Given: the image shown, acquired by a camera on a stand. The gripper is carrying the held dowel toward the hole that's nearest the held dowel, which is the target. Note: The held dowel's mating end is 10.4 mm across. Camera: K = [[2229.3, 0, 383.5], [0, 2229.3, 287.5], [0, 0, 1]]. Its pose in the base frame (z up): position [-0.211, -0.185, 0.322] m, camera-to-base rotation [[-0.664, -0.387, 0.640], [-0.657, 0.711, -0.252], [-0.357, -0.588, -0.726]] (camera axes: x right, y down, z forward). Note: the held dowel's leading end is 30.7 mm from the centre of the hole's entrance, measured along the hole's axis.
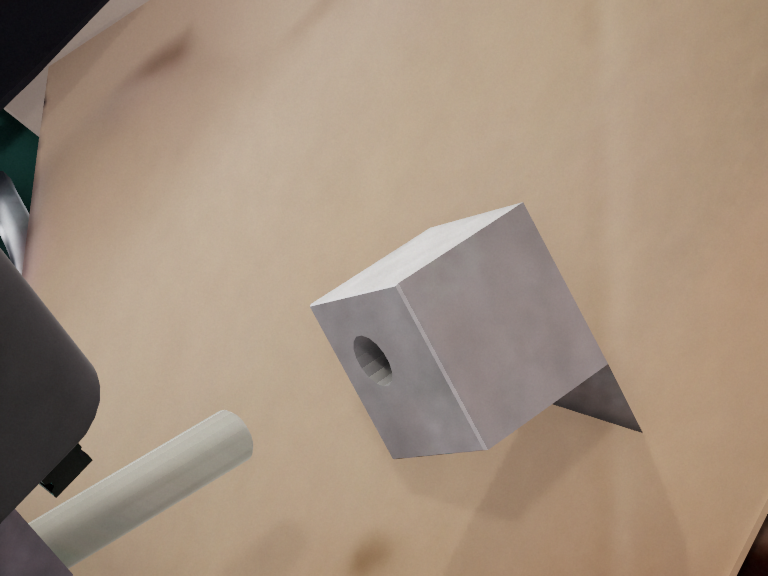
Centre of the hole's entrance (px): (372, 361)
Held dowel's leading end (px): (238, 432)
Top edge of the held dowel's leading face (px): (224, 408)
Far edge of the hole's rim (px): (361, 368)
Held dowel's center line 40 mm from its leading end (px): (64, 536)
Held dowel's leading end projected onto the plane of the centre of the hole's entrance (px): (360, 351)

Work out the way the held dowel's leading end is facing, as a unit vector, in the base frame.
[-0.01, -0.93, -0.38]

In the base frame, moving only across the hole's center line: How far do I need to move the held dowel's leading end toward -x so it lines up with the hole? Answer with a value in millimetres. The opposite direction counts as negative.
+3.5

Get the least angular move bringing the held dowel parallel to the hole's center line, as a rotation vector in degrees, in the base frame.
[-3, 0, 0]

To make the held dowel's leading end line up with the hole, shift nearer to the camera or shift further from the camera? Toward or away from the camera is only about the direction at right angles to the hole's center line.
Nearer

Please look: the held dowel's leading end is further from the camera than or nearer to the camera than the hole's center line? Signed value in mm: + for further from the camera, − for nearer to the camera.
+2.2

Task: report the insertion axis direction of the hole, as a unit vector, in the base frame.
[0.00, -0.94, -0.33]

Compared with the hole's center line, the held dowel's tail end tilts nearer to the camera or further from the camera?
Nearer

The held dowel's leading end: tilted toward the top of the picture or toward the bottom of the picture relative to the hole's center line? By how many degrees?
Down, 2°
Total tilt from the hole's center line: 3°
